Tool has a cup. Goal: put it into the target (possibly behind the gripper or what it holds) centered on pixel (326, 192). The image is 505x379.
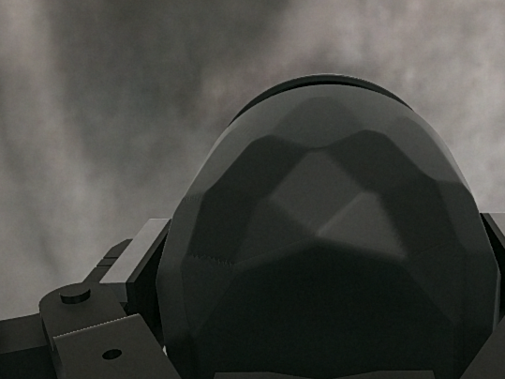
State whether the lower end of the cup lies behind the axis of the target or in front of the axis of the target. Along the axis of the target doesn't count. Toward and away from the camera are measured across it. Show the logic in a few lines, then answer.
Leading end at (329, 219), target at (326, 192)
Gap along the axis ≈ 46.5 mm
Pushed straight in, it lands at (329, 172)
Its miss has a component of 19.7 px toward the viewer
Scale that way ≈ 2.73 px/mm
Offset = 19.7 / 2.73 = 7.2 mm
Answer: in front
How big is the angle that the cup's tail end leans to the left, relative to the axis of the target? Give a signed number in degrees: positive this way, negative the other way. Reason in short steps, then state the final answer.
Leading end at (329, 219)
50 mm back along its center line: (327, 314)
If it were straight, that would be at (329, 307)
The difference has a component of 1.3 px to the left
At about 5.0 px/mm, that's 1.3 / 5.0 = 0.3 mm
Its tail end leans asin(0.3 / 50) = 0° that way
Answer: 0
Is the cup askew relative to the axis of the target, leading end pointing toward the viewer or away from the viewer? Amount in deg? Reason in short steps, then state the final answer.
Leading end at (329, 219)
50 mm back along its center line: (327, 314)
If it were straight, that would be at (329, 307)
The difference has a component of 6.7 px away from the viewer
At about 4.5 px/mm, that's 6.7 / 4.5 = 1.5 mm
Its tail end leans asin(1.5 / 50) = 2° that way, so its leading end points toward the viewer
Answer: 2° toward
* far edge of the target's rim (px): (325, 293)
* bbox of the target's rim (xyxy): [216, 82, 437, 293]
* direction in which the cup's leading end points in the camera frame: [0.03, -0.30, 0.95]
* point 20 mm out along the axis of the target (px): (326, 211)
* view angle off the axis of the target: 18°
